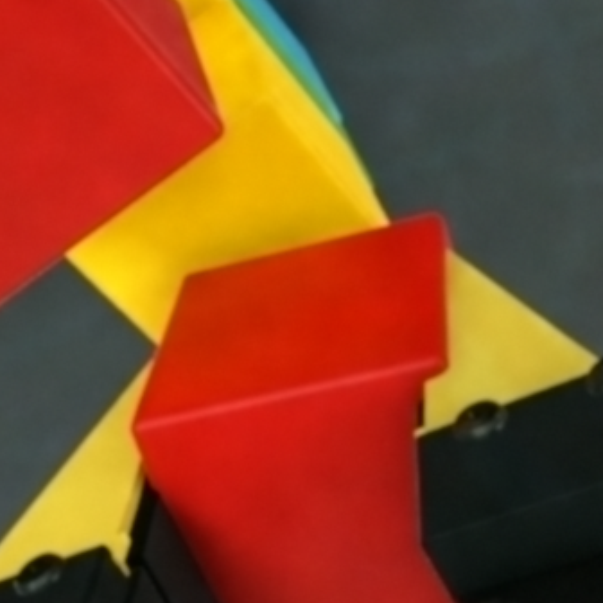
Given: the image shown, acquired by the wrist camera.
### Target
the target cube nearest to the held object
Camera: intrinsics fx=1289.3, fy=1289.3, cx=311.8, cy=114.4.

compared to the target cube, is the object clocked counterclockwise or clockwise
clockwise
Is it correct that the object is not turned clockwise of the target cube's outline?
No
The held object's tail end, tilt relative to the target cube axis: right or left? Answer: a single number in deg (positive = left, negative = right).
15
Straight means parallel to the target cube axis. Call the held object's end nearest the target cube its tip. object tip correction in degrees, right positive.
-15
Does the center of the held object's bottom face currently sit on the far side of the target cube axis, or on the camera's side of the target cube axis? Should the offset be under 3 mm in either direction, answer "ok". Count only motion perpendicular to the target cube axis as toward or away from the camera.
far side
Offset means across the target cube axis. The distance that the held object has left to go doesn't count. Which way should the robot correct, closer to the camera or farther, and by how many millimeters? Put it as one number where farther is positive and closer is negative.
-10 mm
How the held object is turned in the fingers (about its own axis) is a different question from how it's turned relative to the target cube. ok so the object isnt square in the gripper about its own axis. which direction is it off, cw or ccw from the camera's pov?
cw
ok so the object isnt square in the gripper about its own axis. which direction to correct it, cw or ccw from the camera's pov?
ccw
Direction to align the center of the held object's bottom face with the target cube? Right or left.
left
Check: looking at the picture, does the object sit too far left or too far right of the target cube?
Too far right
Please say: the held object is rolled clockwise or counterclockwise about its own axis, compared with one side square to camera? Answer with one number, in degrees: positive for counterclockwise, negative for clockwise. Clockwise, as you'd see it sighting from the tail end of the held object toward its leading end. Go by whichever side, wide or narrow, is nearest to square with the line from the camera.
22
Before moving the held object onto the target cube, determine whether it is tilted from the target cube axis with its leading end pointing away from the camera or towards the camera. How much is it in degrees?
11° away
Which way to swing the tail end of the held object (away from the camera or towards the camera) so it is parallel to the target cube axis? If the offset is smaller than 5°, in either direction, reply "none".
away
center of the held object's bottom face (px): (347, 354)
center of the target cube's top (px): (239, 255)
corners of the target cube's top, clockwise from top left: (53, 248), (270, 89), (411, 261), (212, 402)
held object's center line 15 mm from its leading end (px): (339, 432)
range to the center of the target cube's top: 15.1 cm
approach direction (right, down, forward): [-0.22, -0.44, 0.87]
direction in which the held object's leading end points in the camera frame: [0.08, -0.36, 0.93]
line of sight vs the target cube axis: 34°
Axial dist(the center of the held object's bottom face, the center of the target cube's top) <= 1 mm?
no
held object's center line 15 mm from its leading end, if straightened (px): (382, 442)
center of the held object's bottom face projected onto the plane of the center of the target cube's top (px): (325, 300)
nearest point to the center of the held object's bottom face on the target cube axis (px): (256, 308)
